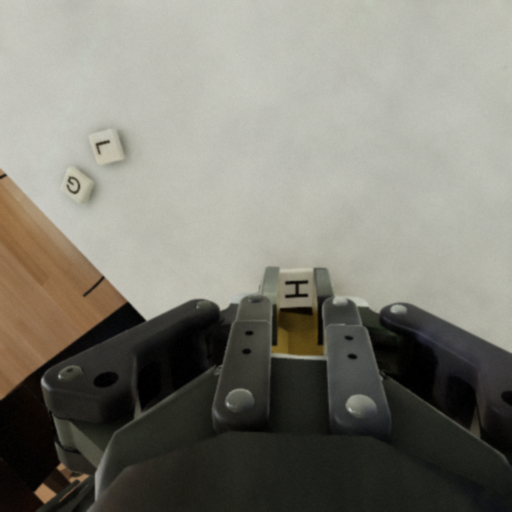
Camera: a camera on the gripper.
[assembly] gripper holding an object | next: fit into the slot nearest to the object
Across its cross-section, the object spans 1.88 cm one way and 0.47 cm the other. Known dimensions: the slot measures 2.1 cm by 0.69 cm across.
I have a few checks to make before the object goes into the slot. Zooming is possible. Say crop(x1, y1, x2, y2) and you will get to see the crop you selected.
crop(260, 250, 360, 350)
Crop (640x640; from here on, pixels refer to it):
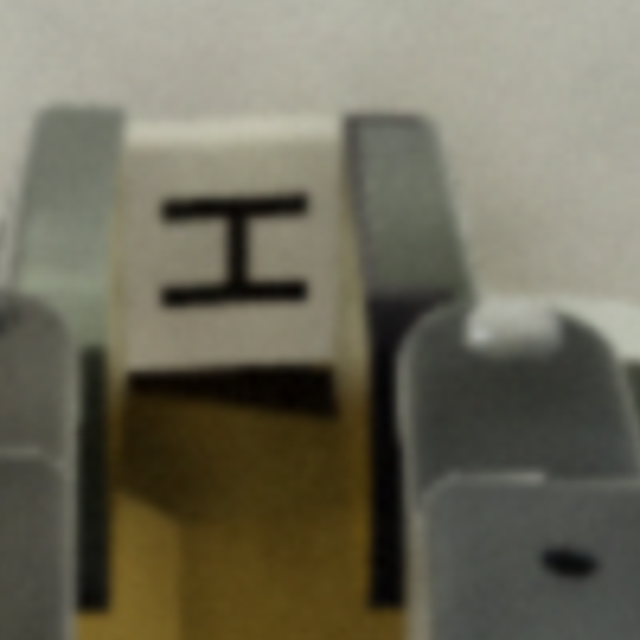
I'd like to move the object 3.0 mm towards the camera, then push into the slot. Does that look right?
Not yet. Twist the object 20° clockwise, as seen from its rear end. Then make that move, and guide it straight in.
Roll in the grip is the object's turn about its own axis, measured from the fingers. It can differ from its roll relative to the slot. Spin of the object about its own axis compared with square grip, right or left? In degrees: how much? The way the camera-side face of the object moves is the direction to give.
right, 8°
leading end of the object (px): (233, 356)
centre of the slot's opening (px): (241, 380)
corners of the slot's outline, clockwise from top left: (116, 341), (387, 377), (374, 422), (94, 384)
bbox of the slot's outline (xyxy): [94, 341, 387, 422]
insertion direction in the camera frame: [0.01, 0.93, 0.36]
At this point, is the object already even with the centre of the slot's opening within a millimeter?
yes
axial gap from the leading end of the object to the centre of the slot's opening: 0.5 mm
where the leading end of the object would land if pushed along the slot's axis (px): (232, 361)
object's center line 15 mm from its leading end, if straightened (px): (238, 176)
